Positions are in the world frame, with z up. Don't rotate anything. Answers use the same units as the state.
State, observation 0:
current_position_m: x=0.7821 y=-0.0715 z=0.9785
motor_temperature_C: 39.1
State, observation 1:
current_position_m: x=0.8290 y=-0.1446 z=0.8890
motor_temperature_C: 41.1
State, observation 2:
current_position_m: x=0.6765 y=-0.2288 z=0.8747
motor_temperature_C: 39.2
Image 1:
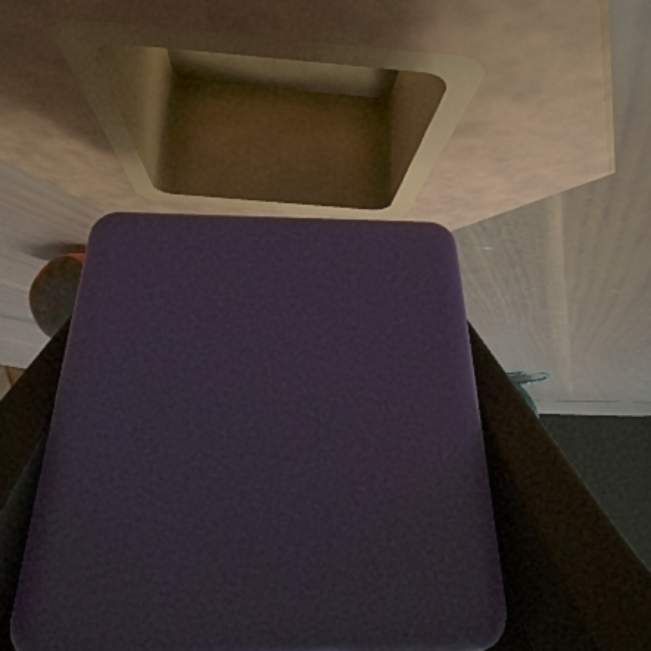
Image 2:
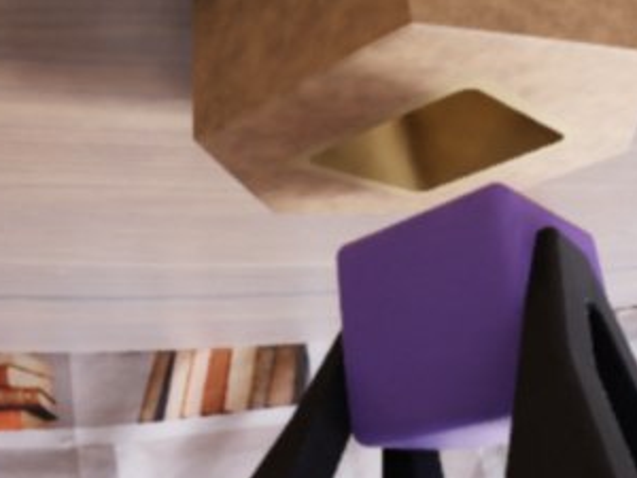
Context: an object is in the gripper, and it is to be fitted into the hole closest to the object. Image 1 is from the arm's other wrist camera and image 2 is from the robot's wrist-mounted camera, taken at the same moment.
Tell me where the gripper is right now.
x=0.6765 y=-0.2288 z=0.8747

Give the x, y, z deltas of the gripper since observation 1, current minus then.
x=-0.1525 y=-0.0842 z=-0.0143

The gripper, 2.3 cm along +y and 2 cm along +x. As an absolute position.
x=0.6965 y=-0.2058 z=0.8747
